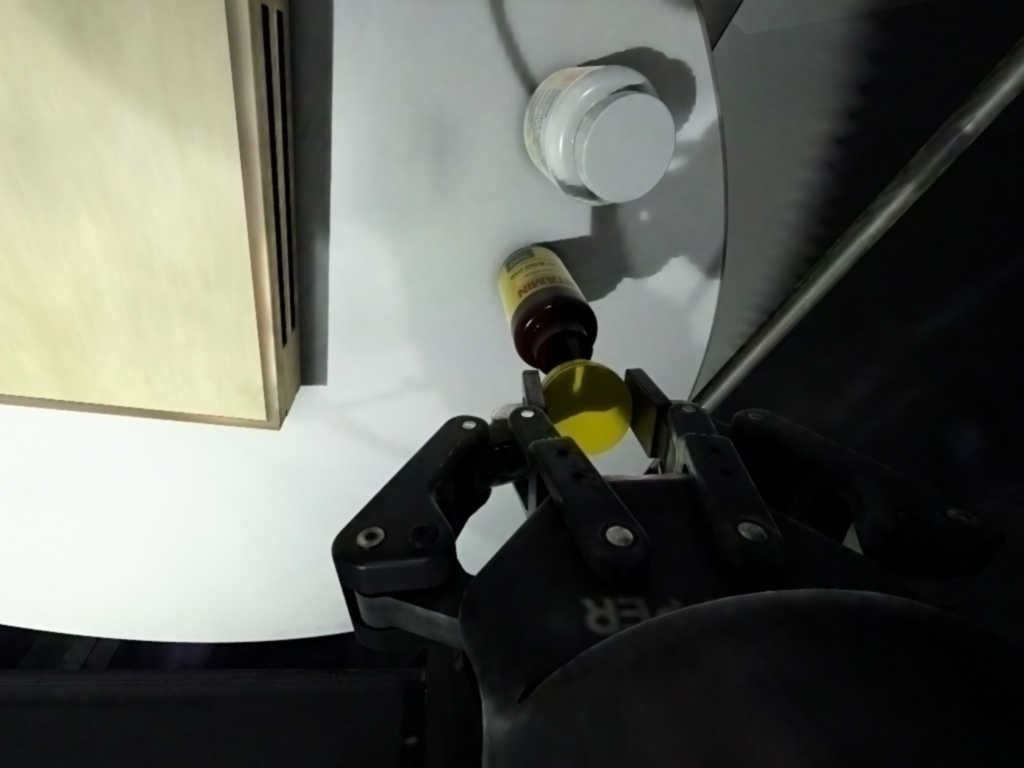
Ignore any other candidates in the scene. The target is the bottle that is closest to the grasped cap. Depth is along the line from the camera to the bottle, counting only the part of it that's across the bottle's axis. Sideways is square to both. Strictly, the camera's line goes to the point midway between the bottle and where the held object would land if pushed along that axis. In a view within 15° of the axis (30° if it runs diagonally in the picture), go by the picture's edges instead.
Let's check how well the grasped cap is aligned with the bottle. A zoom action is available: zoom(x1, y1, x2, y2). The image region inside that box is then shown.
zoom(450, 260, 690, 500)
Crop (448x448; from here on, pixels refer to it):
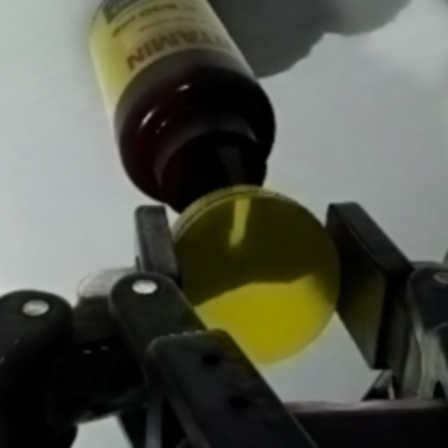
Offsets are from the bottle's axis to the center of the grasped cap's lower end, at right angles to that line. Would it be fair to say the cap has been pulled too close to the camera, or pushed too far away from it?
pulled
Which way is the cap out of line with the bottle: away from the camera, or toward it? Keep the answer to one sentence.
It is out of line toward the camera.
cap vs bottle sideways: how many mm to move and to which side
2.6 mm, right
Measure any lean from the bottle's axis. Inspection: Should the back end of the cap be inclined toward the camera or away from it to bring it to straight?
The back end should be inclined 28° away from the camera.
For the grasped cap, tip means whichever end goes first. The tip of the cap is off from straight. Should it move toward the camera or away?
toward
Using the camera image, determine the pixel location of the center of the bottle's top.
x=214, y=177
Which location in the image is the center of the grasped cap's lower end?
x=242, y=267
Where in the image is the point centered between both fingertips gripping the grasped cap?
x=242, y=243
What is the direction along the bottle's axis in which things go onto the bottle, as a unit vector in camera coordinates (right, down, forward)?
[-0.14, -0.61, 0.78]
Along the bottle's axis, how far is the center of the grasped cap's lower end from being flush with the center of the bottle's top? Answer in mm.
47.9 mm
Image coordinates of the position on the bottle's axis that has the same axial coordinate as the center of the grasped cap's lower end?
x=261, y=285
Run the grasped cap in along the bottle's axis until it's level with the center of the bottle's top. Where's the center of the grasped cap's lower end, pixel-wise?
x=197, y=160
